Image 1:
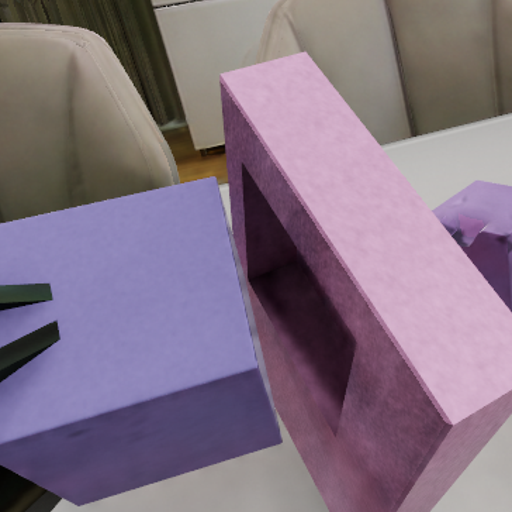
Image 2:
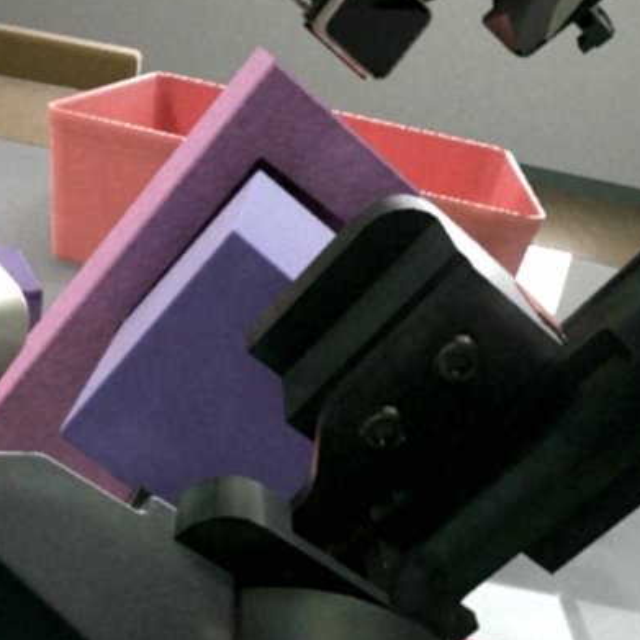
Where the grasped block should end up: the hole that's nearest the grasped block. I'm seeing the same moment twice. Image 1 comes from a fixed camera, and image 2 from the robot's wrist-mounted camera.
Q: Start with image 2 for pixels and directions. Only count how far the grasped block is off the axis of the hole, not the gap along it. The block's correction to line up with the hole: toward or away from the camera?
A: Away
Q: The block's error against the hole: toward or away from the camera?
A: Toward
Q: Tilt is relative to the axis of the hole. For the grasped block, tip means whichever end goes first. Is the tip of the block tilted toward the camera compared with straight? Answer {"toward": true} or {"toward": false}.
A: {"toward": false}
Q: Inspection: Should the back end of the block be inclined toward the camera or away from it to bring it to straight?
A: The back end should be inclined 9.1° away from the camera.
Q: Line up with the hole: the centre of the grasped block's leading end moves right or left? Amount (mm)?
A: 2 mm right
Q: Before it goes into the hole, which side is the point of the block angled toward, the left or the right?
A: It's angled toward the right.
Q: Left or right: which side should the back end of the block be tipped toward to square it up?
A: Right
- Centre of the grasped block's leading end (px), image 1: [250, 314]
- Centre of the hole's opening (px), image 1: [291, 305]
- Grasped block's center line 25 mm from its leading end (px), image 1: [162, 337]
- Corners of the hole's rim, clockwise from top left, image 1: [240, 156], [358, 344], [335, 437], [247, 280]
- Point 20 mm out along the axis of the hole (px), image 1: [227, 333]
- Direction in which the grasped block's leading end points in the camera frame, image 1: [0.95, -0.23, 0.20]
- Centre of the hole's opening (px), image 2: [275, 309]
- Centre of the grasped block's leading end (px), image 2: [273, 321]
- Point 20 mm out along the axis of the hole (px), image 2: [288, 339]
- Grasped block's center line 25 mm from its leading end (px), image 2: [265, 357]
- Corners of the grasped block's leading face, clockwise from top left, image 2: [262, 164], [430, 316], [282, 457], [120, 326]
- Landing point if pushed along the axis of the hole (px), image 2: [266, 304]
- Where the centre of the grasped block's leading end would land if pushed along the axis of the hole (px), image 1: [286, 298]
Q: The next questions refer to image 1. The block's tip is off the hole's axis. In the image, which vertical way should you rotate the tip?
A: Up
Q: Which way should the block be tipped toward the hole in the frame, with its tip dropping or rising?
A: rising
